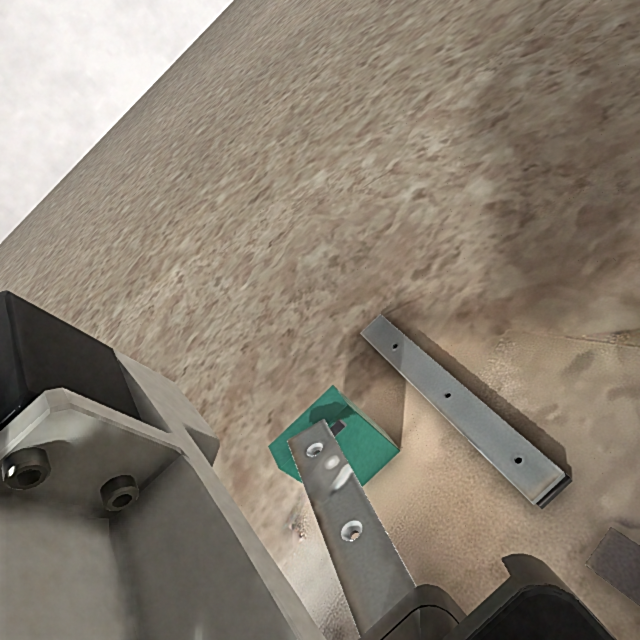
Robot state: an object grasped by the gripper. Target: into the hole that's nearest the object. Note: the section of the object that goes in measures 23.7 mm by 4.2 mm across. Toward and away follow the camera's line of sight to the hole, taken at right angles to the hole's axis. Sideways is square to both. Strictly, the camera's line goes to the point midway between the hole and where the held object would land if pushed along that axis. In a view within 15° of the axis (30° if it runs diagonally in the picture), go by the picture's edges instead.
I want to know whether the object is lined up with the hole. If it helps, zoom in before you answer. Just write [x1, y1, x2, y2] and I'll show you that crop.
[200, 340, 430, 570]
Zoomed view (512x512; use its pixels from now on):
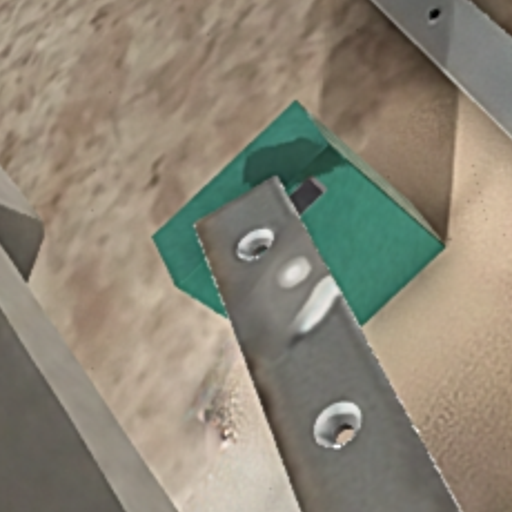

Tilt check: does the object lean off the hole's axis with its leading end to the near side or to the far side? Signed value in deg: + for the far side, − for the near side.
+13

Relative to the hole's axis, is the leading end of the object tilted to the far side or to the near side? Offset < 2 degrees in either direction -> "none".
far side

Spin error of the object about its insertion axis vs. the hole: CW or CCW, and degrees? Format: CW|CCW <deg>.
CW 15

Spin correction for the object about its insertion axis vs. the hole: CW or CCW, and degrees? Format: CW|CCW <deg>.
CCW 15

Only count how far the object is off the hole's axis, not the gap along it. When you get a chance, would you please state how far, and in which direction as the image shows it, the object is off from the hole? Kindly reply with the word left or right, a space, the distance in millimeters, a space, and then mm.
left 6 mm

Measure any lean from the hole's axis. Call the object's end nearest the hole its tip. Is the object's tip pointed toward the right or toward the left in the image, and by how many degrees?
Toward the right, 3°

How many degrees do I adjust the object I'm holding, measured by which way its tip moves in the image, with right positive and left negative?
-3°

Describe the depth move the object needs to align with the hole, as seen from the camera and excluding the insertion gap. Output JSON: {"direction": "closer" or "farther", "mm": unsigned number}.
{"direction": "farther", "mm": 16}

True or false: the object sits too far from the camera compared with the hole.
False
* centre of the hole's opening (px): (278, 221)
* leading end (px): (237, 204)
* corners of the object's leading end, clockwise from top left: (192, 222), (275, 173), (282, 186), (200, 235)
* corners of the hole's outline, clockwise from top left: (232, 250), (308, 178), (324, 191), (249, 262)
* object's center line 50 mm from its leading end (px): (294, 327)
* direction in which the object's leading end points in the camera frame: [-0.26, -0.29, 0.92]
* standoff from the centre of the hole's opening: 3 mm
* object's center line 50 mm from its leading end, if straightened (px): (327, 353)
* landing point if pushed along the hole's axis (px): (233, 197)
